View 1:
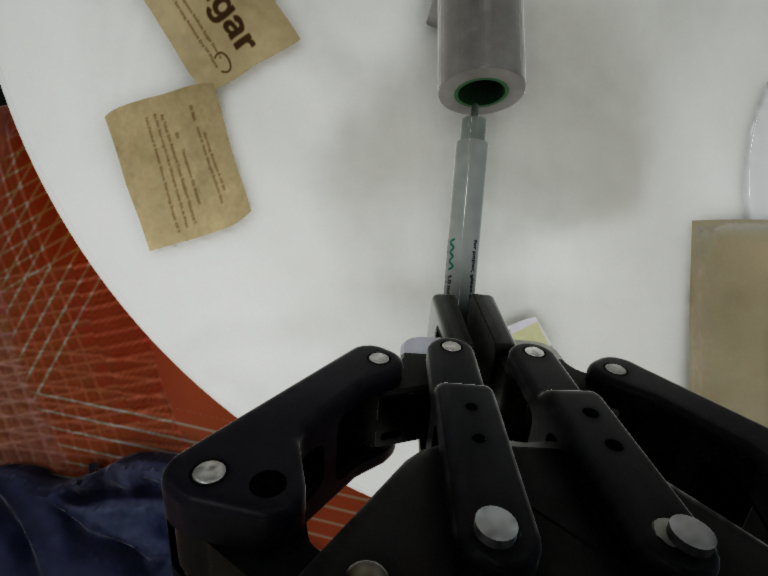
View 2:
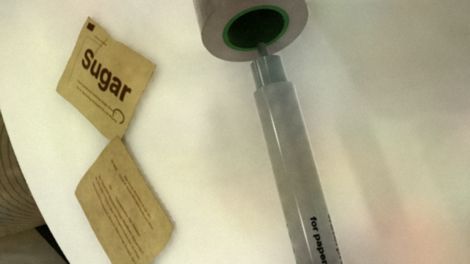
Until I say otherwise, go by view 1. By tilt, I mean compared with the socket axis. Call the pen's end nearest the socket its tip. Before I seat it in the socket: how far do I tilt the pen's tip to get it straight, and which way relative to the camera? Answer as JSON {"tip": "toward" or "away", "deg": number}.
{"tip": "away", "deg": 4}
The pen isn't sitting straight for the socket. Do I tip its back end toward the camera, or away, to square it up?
Toward
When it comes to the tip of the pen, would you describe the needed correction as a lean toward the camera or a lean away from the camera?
Away
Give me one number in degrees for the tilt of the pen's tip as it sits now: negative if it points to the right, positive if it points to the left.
-6°
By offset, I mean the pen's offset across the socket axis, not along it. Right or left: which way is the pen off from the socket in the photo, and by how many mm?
Left, 2.1 mm
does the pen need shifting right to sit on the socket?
yes
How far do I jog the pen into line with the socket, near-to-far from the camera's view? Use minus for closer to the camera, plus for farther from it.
-3.0 mm
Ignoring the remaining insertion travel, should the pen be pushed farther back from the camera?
No.
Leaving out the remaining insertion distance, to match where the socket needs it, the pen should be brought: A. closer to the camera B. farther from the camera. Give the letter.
A
